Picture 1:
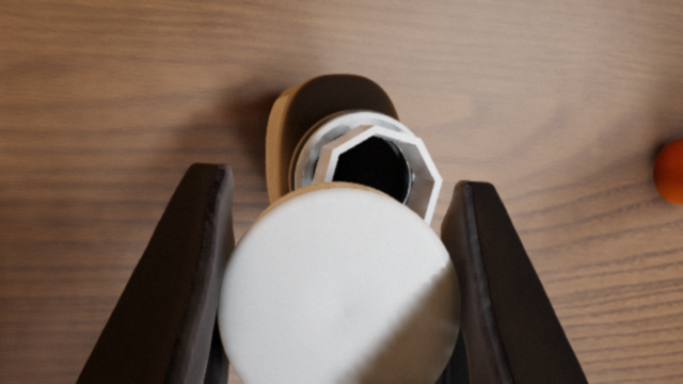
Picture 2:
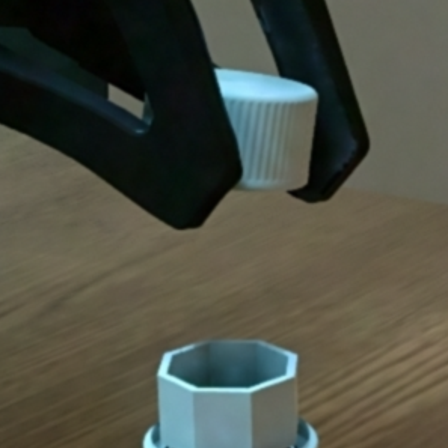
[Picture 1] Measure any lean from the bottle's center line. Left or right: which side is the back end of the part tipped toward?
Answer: Left
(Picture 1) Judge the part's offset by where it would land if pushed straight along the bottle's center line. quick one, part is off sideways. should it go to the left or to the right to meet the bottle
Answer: to the right
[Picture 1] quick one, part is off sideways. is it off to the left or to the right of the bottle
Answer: to the left
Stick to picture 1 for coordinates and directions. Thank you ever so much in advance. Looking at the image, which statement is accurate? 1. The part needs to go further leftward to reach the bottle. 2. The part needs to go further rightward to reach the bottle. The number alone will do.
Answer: 2
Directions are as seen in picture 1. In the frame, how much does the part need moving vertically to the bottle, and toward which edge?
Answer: 10 mm, toward the top edge
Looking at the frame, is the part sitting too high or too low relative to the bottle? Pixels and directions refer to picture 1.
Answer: Too low
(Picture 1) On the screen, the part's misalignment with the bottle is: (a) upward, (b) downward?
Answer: (b) downward
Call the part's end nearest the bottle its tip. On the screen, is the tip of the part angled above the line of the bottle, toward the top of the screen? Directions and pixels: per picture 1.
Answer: No
